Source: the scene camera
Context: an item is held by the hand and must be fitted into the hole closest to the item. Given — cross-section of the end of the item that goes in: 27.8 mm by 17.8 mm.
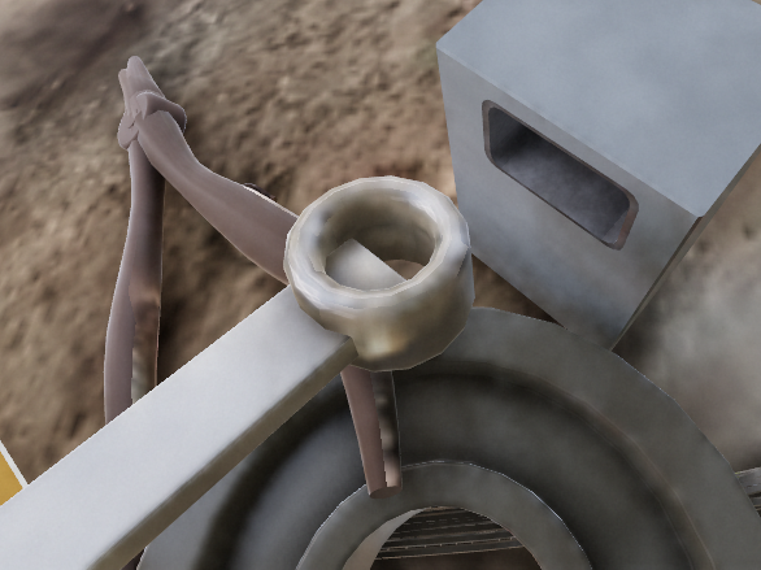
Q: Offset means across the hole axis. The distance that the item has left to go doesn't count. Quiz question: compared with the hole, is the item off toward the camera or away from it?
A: Toward it
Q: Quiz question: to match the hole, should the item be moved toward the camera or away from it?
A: Away from it
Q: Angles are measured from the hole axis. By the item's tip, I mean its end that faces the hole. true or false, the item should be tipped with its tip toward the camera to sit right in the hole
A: true
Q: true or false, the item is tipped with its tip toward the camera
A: false
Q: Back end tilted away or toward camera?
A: toward
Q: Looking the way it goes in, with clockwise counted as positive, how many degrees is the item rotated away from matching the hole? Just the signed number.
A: -9
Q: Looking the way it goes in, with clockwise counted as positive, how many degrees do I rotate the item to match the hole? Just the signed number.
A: +9
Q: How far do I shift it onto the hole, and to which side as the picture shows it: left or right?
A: 8.7 mm to the right
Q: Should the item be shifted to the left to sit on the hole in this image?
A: No
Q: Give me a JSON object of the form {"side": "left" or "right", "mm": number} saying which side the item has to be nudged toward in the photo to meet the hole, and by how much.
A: {"side": "right", "mm": 8.7}
